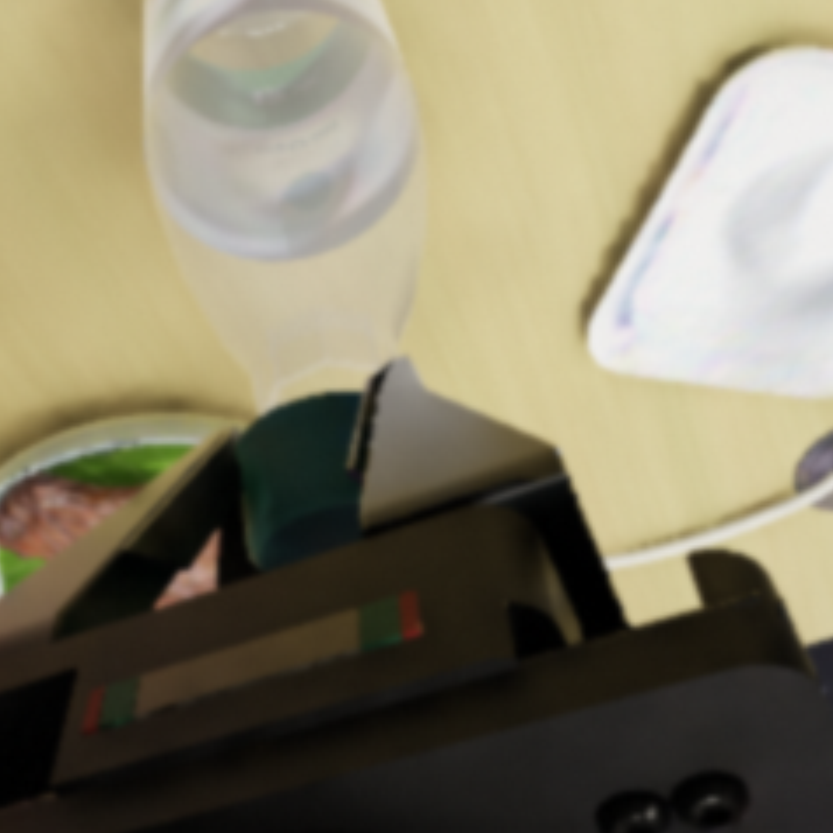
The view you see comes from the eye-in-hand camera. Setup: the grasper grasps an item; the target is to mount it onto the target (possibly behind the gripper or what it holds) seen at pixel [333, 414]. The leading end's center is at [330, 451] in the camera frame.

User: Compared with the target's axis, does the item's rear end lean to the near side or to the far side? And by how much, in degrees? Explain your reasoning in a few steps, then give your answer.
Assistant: Leading end at [330, 451]
10 mm back along its center line: [338, 502]
If it were straight, that would be at [338, 495]
The difference has a component of 8.3 px to the far side
At about 4.31 px/mm, that's 8.3 / 4.31 = 1.9 mm
Its rear end leans asin(1.9 / 10) = 11° that way, so its leading end points to the near side
Answer: Far side, 11 deg

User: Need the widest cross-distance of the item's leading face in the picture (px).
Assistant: 196 px

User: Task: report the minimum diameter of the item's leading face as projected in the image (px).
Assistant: 109 px

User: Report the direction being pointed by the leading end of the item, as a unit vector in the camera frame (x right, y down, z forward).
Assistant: [-0.10, -0.81, 0.58]

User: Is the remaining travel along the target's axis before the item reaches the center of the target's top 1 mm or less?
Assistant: No

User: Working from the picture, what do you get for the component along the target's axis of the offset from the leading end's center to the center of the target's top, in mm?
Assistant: 8.4 mm

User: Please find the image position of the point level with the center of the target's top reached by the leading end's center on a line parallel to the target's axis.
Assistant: [324, 416]

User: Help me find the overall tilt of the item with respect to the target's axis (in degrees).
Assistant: 11 deg
